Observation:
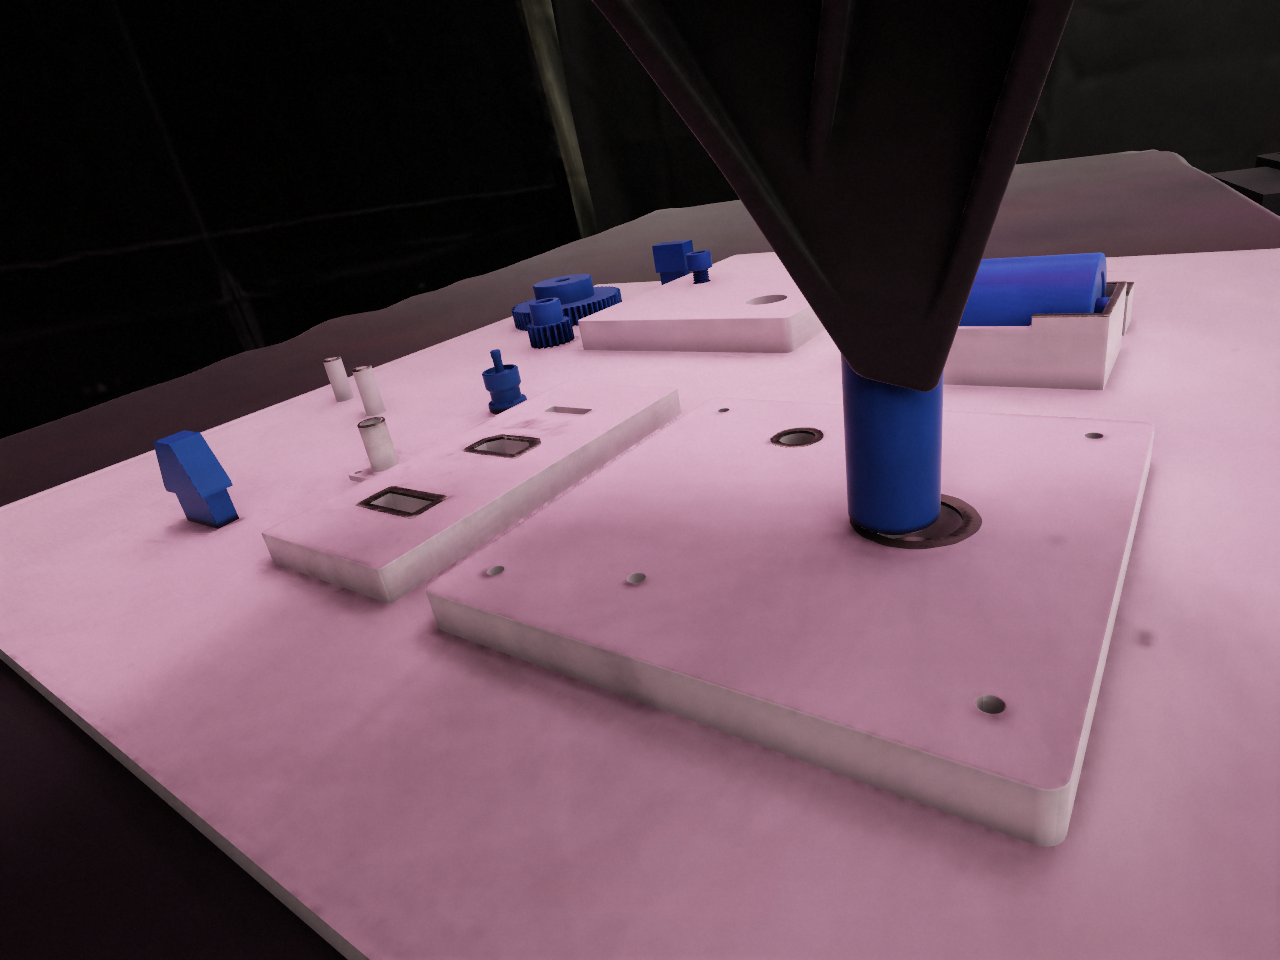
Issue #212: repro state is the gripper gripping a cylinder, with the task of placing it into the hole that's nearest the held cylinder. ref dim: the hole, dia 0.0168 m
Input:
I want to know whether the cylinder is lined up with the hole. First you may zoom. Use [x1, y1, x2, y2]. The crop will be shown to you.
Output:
[750, 350, 1000, 600]
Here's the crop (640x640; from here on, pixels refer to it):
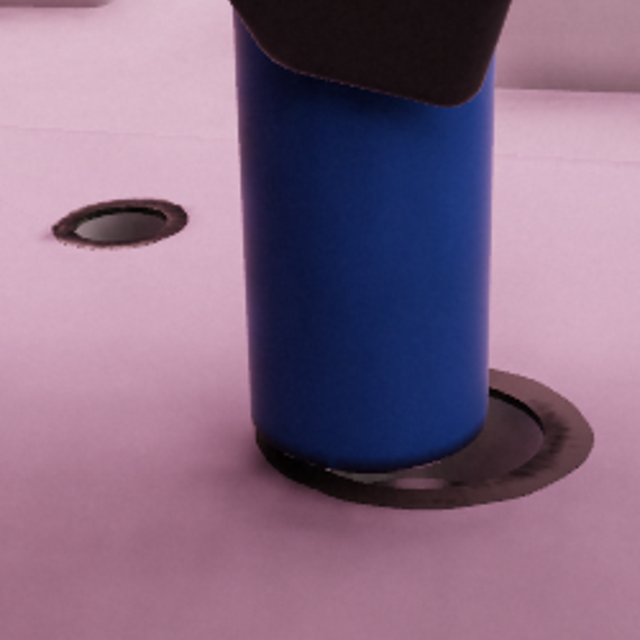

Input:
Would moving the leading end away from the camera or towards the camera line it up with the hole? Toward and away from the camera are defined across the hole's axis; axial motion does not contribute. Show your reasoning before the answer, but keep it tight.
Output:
Leading end at (366,415), hole at (416,430)
Gap along the axis ≈ 2.3 mm
Pushed straight in, it lands at (367,444)
Its miss has a component of 13.8 px towards the camera
Scale that way ≈ 6.62 px/mm
Offset = 13.8 / 6.62 = 2.1 mm
Answer: Away

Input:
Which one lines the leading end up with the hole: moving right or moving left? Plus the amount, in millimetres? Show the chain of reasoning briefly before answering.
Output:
Leading end at (366,415), hole at (416,430)
Gap along the axis ≈ 2.3 mm
Pushed straight in, it lands at (367,444)
Its miss has a component of 49.6 px left
Scale that way ≈ 14.72 px/mm
Offset = 49.6 / 14.72 = 3.4 mm
Answer: Right, 3.4 mm

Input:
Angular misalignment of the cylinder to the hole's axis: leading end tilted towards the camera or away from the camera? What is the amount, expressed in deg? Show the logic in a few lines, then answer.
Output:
If it were straight, the cylinder would be seen about 62° from end-on
It's seen about 58° from end-on
Its rear end leans 62 - 58 = 4° towards the camera, so its leading end points away from the camera
Answer: Away, 4°

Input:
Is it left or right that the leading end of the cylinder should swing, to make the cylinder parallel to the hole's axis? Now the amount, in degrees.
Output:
Right, 1°

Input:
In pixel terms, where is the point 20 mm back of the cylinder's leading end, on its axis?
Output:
(363,160)

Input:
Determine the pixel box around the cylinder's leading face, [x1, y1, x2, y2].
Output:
[250, 359, 486, 478]

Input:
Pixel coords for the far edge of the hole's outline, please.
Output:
(414,377)

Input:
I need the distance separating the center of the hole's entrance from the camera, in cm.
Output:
14.6 cm

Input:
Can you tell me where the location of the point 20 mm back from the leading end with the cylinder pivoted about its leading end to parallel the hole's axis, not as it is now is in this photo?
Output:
(358,152)
